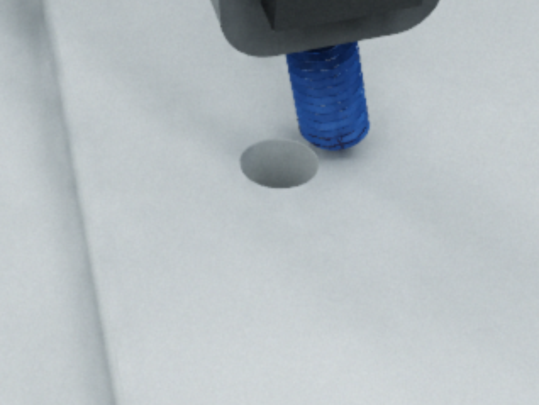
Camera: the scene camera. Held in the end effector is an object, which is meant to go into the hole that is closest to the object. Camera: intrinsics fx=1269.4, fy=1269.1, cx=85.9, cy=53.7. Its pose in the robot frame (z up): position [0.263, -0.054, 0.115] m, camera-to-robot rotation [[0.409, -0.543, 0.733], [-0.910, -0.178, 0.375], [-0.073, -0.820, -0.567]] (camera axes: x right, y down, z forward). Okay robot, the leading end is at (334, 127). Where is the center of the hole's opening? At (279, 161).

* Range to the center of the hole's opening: 14.9 cm
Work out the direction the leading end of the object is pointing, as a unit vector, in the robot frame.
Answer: [0.14, -0.13, -0.98]
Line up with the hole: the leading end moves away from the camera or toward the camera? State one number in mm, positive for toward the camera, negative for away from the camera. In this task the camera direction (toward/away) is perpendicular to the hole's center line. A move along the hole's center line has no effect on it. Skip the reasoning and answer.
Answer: 4.7
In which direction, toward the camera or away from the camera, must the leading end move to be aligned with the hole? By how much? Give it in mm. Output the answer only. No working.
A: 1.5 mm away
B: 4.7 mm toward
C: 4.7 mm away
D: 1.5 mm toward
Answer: B
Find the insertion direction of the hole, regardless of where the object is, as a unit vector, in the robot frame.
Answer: [0.00, 0.00, -1.00]
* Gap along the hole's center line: 1.7 mm
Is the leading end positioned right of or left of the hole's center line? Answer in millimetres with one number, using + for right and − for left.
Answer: 6.2
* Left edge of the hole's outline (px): (240, 160)
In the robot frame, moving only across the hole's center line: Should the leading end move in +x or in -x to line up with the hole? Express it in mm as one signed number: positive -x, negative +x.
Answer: 6.1
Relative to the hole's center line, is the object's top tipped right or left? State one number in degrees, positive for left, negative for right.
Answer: 9.3
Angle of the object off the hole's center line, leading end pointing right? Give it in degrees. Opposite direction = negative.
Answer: 9.3
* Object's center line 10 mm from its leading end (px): (323, 64)
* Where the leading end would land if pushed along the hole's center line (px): (334, 139)
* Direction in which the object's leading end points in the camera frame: [0.25, 0.75, 0.61]
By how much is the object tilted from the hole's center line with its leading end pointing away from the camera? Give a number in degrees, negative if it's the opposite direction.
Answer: 5.9
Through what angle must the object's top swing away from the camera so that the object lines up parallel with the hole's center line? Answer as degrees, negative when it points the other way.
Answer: 5.9
